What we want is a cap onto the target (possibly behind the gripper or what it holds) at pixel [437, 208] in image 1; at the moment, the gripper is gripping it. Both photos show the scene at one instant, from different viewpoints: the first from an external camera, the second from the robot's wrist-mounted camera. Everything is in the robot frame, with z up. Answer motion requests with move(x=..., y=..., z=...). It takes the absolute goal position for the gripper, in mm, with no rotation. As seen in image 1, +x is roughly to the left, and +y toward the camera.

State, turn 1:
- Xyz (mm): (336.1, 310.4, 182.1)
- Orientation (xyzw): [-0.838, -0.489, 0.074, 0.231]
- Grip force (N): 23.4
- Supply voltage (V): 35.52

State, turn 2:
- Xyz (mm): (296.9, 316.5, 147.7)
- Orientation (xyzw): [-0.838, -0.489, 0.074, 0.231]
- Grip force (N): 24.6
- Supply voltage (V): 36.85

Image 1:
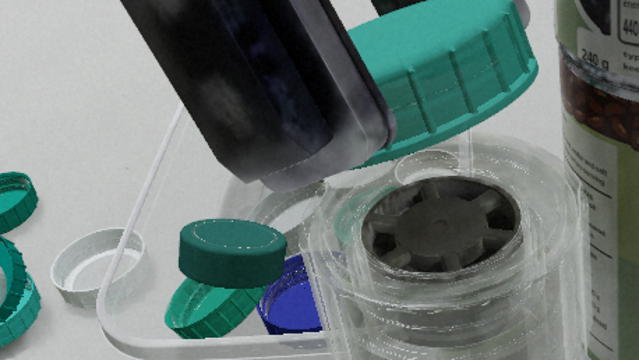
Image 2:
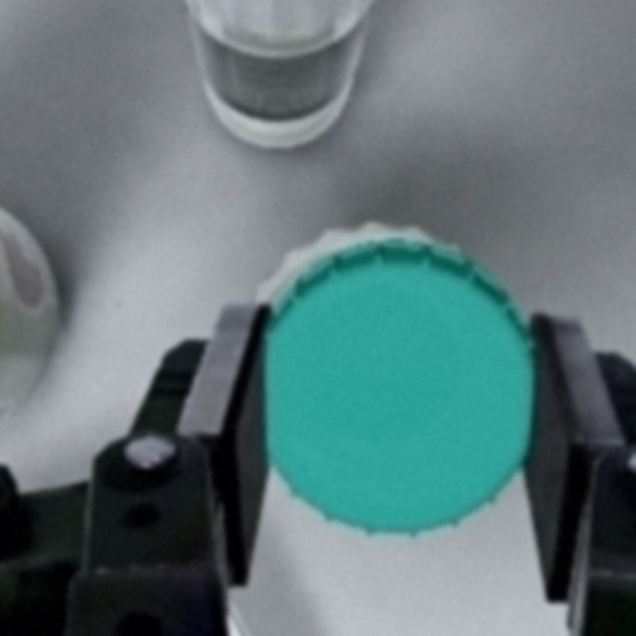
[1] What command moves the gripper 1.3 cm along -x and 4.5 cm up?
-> move(x=283.9, y=316.5, z=192.7)
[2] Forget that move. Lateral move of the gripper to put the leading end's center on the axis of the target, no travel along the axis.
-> move(x=294.5, y=317.1, z=147.7)
